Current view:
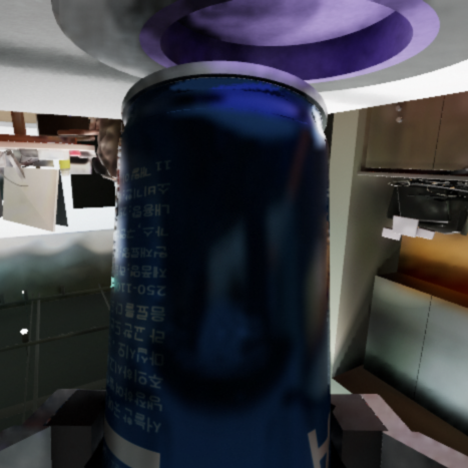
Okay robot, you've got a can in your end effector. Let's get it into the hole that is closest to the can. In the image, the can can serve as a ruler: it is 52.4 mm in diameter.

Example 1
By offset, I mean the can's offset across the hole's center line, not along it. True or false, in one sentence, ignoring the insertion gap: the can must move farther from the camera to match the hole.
False, it must not move farther from the camera.
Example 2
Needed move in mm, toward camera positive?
2 mm
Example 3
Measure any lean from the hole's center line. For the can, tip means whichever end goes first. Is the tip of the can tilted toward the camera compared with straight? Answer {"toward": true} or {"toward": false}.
{"toward": false}
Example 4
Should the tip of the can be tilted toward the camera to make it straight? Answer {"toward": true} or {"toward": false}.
{"toward": true}
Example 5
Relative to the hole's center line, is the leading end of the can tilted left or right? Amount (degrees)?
left, 1°
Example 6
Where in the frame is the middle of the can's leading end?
(224, 122)
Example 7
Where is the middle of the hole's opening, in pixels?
(279, 53)
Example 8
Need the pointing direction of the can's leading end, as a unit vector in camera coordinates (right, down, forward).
[0.02, -1.00, 0.08]
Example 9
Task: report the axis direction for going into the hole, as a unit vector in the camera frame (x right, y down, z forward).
[0.01, -0.97, -0.24]
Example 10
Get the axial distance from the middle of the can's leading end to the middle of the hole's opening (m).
0.016 m
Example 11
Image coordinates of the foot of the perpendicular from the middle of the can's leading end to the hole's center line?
(276, 121)
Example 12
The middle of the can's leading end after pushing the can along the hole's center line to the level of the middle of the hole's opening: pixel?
(225, 56)
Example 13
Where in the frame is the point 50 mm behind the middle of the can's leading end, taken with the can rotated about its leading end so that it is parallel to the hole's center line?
(223, 298)
